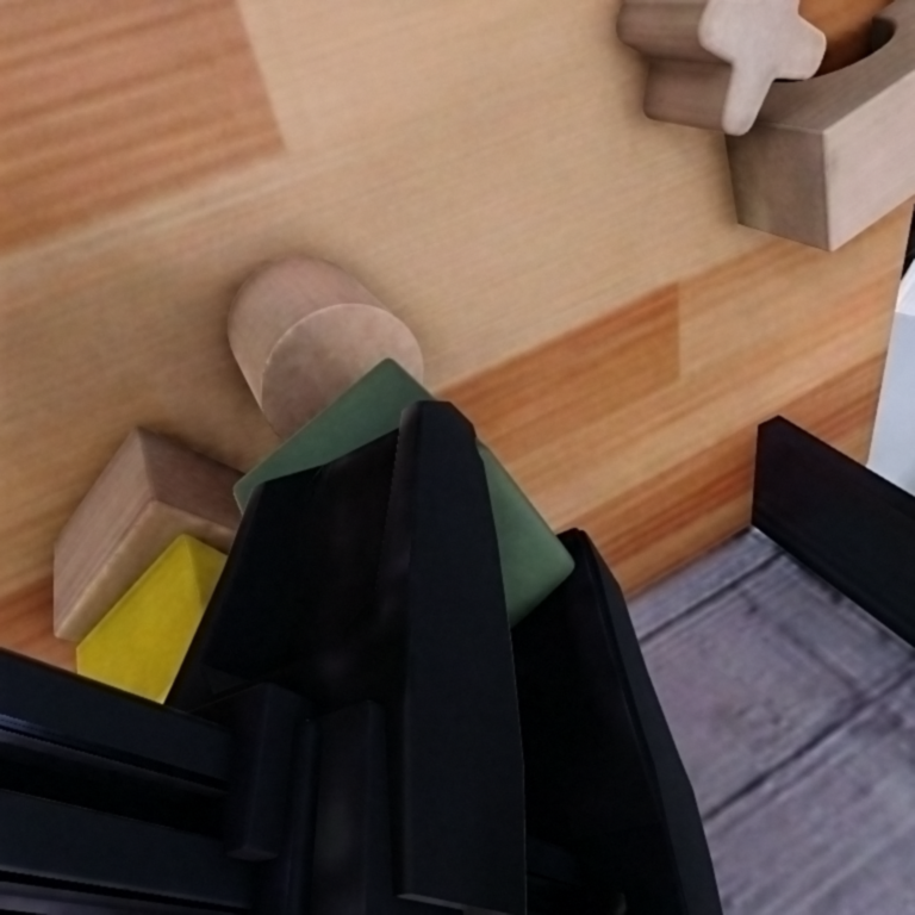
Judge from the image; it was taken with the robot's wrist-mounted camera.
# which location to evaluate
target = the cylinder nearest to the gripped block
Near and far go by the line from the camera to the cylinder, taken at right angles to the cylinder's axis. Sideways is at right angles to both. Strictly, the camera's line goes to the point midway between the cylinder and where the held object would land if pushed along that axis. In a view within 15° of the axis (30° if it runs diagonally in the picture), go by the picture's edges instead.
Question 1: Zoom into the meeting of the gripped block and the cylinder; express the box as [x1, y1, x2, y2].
[40, 230, 480, 670]
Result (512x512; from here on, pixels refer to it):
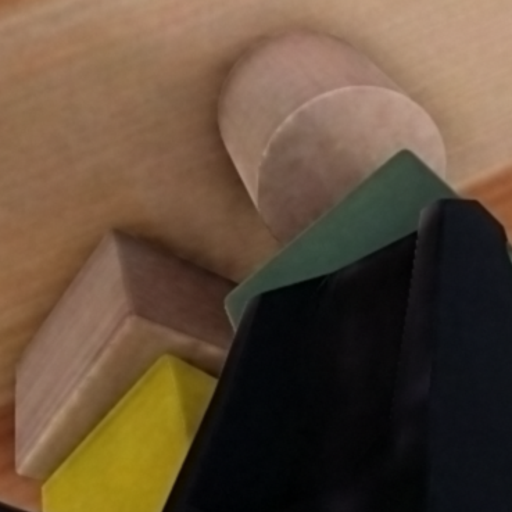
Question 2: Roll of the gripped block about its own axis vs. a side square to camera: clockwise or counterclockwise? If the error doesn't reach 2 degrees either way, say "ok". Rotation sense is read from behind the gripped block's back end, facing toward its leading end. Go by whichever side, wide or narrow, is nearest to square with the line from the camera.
counterclockwise
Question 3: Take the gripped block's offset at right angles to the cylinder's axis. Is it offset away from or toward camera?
Away
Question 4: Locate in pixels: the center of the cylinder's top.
x=357, y=182
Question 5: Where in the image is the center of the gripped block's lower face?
x=378, y=287
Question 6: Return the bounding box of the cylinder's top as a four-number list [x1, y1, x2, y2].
[256, 86, 448, 268]
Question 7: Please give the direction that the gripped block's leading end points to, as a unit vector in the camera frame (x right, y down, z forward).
[-0.43, -0.47, 0.77]
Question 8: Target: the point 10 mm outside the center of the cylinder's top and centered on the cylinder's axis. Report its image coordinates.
x=381, y=212
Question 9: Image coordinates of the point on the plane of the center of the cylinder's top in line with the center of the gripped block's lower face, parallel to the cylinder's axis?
x=328, y=214
